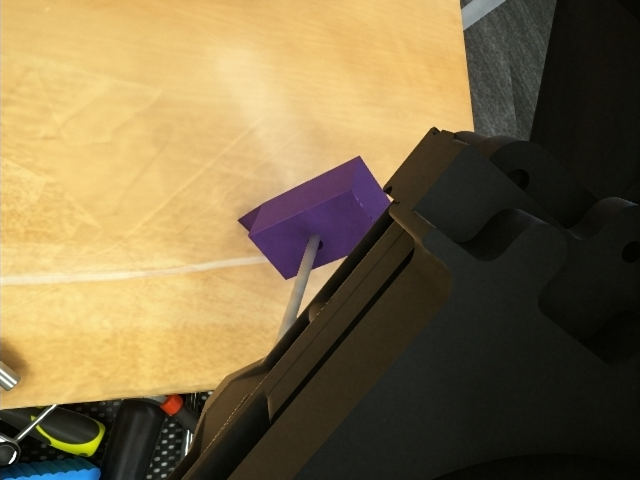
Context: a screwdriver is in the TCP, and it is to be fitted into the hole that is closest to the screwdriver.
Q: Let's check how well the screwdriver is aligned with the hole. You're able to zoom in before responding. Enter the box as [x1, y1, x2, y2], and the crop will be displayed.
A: [280, 190, 380, 290]
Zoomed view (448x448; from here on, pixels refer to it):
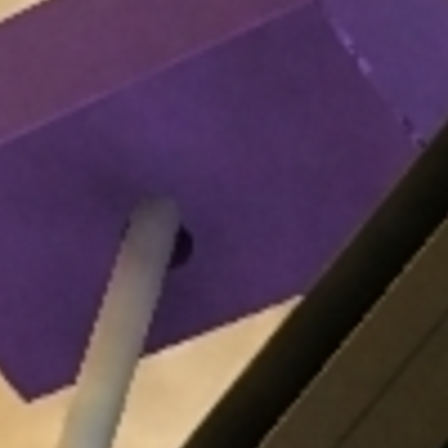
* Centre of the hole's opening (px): (157,241)
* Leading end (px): (159,208)
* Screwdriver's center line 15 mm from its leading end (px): (129,305)
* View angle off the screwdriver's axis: 39°
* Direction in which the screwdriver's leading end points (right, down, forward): [0.18, -0.60, 0.78]
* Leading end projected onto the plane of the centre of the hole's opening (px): (165,190)
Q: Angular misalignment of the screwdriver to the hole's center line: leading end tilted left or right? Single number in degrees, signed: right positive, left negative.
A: 0
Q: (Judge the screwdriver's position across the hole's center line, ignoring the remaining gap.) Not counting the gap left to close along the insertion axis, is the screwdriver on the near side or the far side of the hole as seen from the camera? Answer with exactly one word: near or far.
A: near
